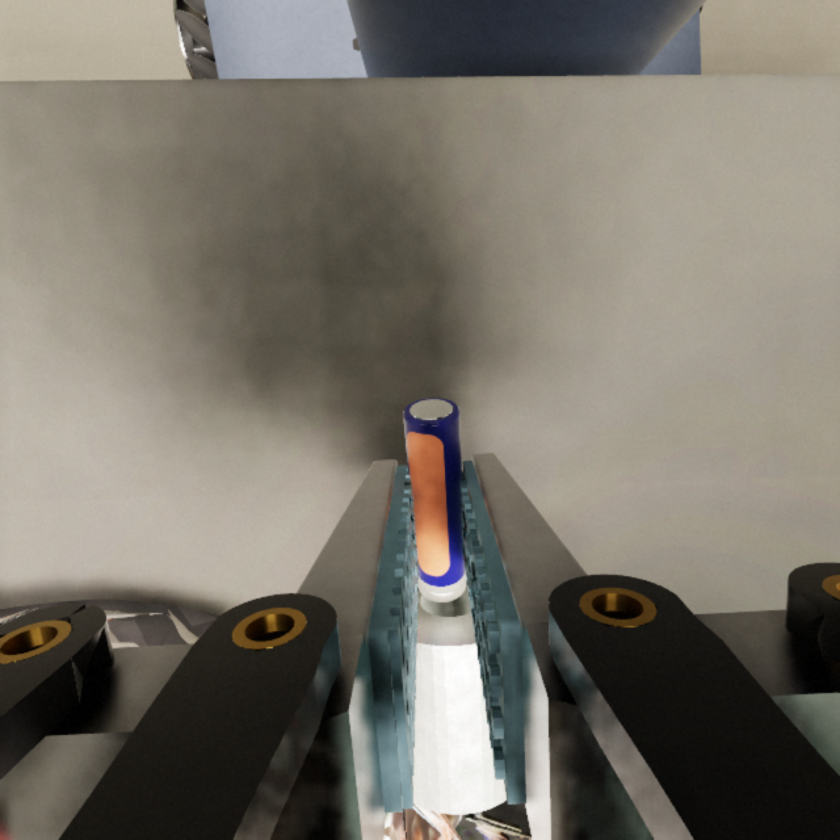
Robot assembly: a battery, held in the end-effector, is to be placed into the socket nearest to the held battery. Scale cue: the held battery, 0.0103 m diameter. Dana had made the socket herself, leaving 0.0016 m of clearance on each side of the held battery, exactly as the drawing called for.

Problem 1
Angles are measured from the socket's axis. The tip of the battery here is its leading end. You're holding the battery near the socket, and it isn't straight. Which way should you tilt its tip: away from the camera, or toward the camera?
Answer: toward
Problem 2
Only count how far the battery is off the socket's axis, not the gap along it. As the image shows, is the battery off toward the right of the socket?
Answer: No
